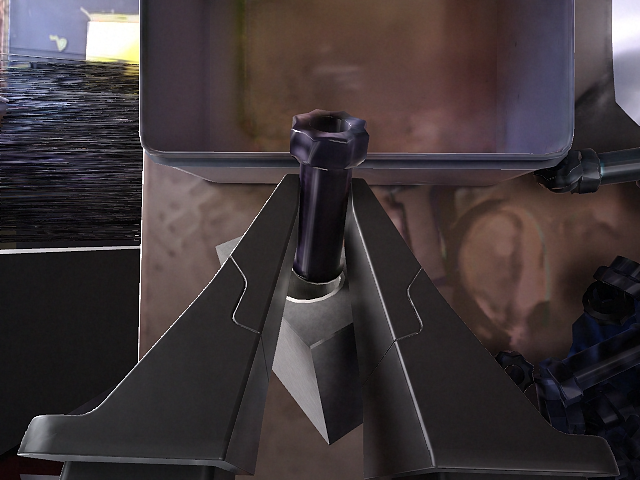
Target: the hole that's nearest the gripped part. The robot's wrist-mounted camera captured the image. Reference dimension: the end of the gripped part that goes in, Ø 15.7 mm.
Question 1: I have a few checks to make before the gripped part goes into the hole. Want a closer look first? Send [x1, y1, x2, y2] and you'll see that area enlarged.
[230, 110, 490, 370]
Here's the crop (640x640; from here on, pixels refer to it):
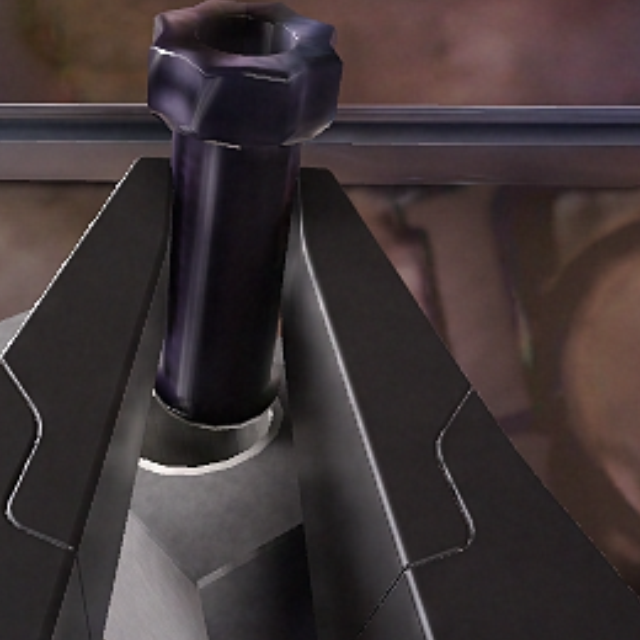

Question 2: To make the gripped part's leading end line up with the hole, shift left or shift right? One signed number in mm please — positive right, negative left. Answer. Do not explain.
-2.8

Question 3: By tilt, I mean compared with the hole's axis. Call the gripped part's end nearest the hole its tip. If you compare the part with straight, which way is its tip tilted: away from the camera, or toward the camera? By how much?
Away from the camera, 10 degrees

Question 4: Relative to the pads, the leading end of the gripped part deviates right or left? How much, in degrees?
0°

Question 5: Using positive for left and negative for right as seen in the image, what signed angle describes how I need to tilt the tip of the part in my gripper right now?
-11°

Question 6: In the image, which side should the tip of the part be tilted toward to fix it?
Right

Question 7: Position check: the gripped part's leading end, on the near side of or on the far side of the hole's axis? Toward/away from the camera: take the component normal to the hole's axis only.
Far side

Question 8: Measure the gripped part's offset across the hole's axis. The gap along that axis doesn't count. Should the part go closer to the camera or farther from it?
Closer
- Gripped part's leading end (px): (215, 387)
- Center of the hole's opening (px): (198, 421)
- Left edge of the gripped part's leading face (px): (151, 389)
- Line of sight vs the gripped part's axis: 48°
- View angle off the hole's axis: 55°
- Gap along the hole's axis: 2.9 mm
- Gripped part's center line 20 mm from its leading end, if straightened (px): (191, 242)
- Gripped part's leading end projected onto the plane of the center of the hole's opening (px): (218, 406)
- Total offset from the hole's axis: 3.7 mm
